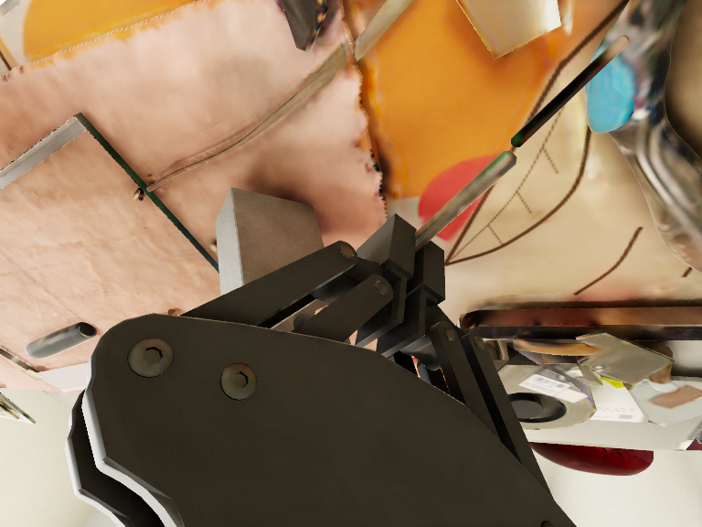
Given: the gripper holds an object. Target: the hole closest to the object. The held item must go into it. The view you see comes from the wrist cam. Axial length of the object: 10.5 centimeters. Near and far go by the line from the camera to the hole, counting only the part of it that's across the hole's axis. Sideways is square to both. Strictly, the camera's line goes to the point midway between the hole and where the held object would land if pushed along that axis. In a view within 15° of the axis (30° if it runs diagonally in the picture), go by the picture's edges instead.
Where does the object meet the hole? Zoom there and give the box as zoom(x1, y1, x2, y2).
zoom(260, 280, 360, 380)
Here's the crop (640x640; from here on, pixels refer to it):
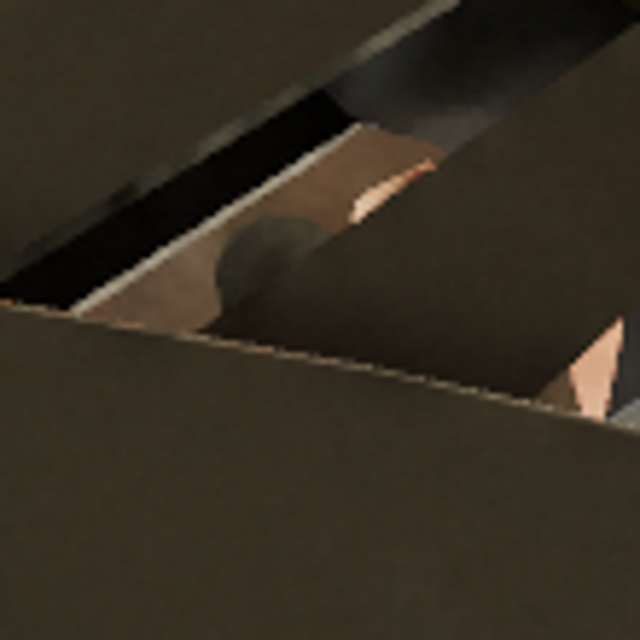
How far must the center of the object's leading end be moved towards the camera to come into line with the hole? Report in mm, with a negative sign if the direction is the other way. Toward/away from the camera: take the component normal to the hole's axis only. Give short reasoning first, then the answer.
Leading end at (411, 268), hole at (299, 295)
Gap along the axis ≈ 11.3 mm
Pushed straight in, it lands at (317, 357)
Its miss has a component of 29.2 px nearer to the camera
Scale that way ≈ 13.9 px/mm
Offset = 29.2 / 13.9 = 2.1 mm
=> -2.1
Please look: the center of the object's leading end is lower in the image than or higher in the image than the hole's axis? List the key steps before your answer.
Leading end at (411, 268), hole at (299, 295)
Gap along the axis ≈ 11.3 mm
Pushed straight in, it lands at (317, 357)
Its miss has a component of 57.1 px toward the bottom of the picture
Scale that way ≈ 17.29 px/mm
Offset = 57.1 / 17.29 = 3.3 mm
=> lower
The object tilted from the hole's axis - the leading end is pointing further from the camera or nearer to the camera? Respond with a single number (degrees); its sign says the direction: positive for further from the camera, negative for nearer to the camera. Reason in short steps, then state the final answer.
Leading end at (411, 268)
10 mm back along its center line: (517, 169)
If it were straight, that would be at (504, 180)
The difference has a component of 17.5 px further from the camera
At about 13.9 px/mm, that's 17.5 / 13.9 = 1.3 mm
Its back end leans asin(1.3 / 10) = 7° that way, so its leading end points nearer to the camera
=> -7
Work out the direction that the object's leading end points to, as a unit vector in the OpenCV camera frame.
[-0.59, 0.60, 0.54]
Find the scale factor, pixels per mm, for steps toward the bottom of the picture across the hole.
17.2
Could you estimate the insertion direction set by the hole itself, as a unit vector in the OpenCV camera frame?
[-0.53, 0.56, 0.64]
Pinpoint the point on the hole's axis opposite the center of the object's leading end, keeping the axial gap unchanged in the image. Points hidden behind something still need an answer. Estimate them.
(390, 204)
